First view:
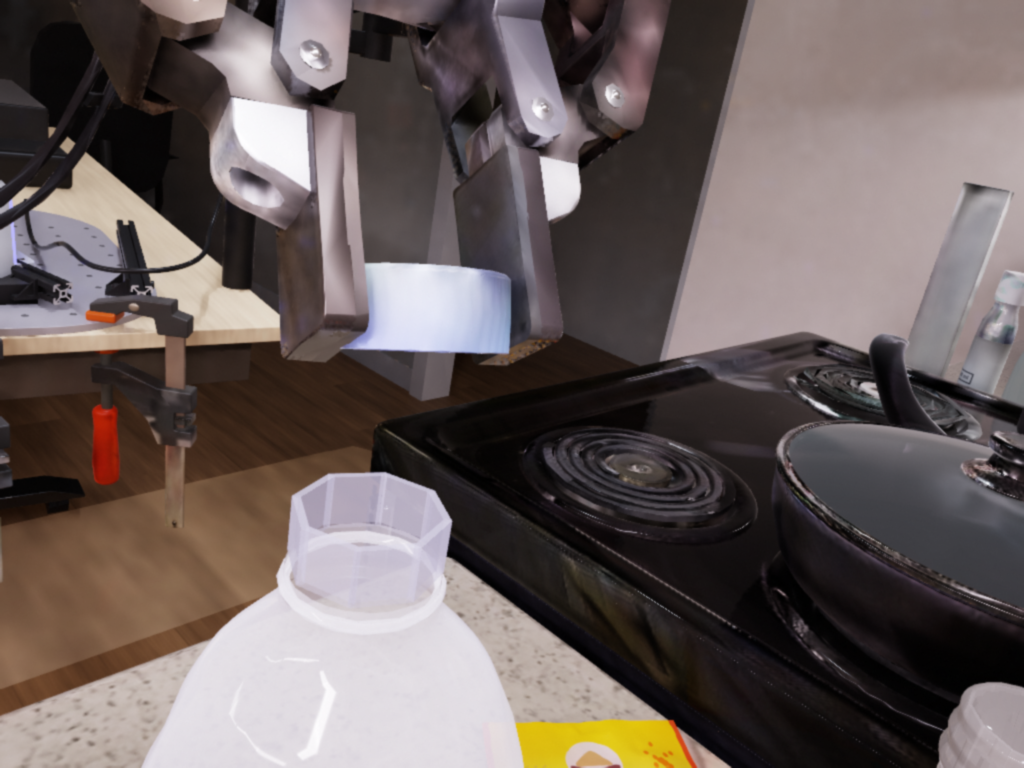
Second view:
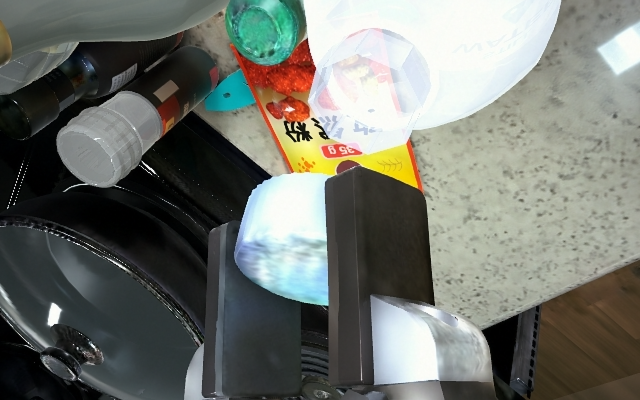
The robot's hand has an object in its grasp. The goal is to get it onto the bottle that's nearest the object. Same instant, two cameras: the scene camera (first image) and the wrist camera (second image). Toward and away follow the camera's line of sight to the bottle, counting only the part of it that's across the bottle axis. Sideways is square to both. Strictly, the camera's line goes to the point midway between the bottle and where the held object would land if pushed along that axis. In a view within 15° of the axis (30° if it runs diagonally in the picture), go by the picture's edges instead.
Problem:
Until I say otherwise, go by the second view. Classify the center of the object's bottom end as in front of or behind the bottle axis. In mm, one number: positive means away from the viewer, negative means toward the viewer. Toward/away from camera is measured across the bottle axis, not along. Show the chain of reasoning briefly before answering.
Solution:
The second view: leading end at (322, 216), bottle at (362, 104)
The first view: leading end at (416, 351), bottle at (372, 508)
Let g be the gap along the axis, d the offset away from the second view's camera, and s the offset to the right in the second view
s ≈ 5.1 mm
In the second view it looks 24.9 mm out along the axis: 0.56 g + 0.83 d - 0.03 s = 24.9
In the first view it looks 28.4 mm out along the axis: 0.87 g + 0.39 d + 0.31 s = 28.4
Solving: g = 24.8 mm, d = 13.5 mm
Final answer: +13.5

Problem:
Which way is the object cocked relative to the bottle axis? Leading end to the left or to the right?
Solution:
Left

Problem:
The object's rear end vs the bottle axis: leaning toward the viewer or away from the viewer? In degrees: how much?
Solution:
12° away

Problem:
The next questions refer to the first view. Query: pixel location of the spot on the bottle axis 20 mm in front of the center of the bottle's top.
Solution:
(385, 402)

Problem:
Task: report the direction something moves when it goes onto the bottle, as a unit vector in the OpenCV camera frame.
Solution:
[-0.17, 0.92, 0.34]

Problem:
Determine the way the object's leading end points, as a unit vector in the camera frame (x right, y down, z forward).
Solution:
[-0.04, 1.00, 0.04]

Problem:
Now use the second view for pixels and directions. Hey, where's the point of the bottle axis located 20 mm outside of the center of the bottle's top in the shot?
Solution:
(333, 150)

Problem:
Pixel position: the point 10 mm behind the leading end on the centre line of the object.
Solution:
(314, 257)

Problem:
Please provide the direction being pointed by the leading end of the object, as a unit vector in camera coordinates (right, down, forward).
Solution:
[0.17, -0.82, 0.54]

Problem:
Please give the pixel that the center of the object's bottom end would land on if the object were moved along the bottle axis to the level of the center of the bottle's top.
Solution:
(357, 154)

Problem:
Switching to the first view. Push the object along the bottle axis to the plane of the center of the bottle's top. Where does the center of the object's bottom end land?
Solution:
(399, 473)

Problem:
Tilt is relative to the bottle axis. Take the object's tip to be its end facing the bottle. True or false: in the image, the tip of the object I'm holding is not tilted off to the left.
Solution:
True
